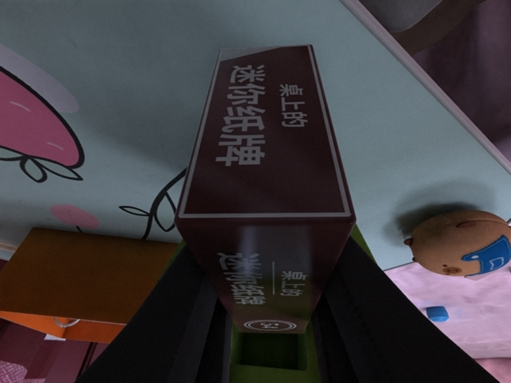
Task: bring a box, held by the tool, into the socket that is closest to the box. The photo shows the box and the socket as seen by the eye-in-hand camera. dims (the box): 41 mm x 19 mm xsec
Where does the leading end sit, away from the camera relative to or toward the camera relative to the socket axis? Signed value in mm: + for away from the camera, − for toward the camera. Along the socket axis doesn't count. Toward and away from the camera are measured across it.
5.3
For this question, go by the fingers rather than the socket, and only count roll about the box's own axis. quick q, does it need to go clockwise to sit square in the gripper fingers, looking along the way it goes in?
no
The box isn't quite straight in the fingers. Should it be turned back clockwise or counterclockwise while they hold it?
It should be turned back counterclockwise, 3 degrees.
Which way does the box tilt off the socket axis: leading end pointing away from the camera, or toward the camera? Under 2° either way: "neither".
neither
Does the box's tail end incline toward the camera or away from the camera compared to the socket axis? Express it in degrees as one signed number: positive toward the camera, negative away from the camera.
0
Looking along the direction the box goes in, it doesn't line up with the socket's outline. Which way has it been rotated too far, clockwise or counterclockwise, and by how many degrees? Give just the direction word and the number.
counterclockwise 3
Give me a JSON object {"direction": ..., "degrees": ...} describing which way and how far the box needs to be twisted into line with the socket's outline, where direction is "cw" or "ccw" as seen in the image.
{"direction": "cw", "degrees": 3}
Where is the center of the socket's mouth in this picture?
(270, 288)
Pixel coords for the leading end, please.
(270, 265)
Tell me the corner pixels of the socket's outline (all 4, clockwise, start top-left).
(244, 229), (302, 232), (307, 371), (227, 363)
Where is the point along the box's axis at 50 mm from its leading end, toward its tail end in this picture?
(266, 159)
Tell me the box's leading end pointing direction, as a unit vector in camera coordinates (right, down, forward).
[0.06, 0.62, 0.78]
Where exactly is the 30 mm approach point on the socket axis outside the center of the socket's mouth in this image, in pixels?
(269, 251)
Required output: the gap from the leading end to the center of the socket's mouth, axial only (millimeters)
7.8 mm
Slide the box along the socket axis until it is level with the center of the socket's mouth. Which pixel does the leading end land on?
(270, 273)
